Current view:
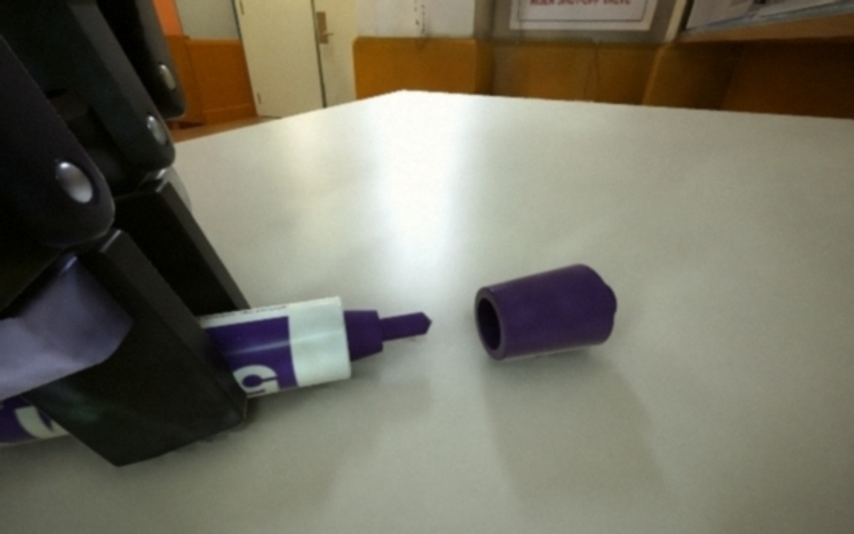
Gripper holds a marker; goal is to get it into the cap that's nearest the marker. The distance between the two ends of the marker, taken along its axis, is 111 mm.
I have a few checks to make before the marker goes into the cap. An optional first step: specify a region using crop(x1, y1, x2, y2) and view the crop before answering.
crop(310, 190, 570, 450)
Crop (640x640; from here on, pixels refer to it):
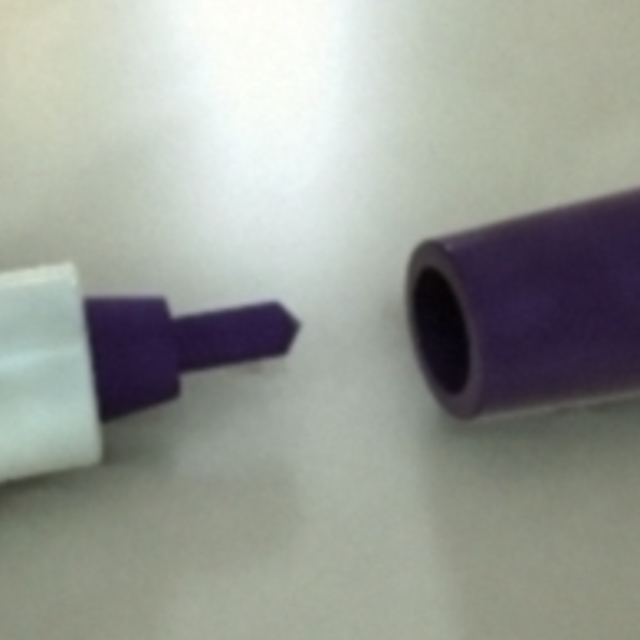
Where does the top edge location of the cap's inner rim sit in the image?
(425, 266)
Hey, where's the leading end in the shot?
(302, 324)
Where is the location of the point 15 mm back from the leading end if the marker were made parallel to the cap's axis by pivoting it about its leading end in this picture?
(136, 356)
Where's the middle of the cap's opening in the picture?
(440, 330)
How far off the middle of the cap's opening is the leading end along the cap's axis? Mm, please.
10 mm
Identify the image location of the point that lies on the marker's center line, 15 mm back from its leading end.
(136, 352)
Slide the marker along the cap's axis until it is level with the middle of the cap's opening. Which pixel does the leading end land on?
(408, 303)
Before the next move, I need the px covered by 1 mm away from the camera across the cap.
4.4
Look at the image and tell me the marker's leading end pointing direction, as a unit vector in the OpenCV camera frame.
[0.96, -0.13, 0.25]
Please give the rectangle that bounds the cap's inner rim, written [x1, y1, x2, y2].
[413, 266, 470, 394]
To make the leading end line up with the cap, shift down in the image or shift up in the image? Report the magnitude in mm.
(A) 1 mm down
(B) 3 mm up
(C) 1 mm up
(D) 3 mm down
D
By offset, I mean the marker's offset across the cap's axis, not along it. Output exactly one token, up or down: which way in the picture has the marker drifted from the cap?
up
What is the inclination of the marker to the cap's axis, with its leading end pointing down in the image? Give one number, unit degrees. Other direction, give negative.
1.3
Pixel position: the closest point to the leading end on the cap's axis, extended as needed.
(325, 353)
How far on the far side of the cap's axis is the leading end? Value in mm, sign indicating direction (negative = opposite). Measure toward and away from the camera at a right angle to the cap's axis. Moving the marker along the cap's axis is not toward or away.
6
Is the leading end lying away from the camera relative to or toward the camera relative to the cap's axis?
Away
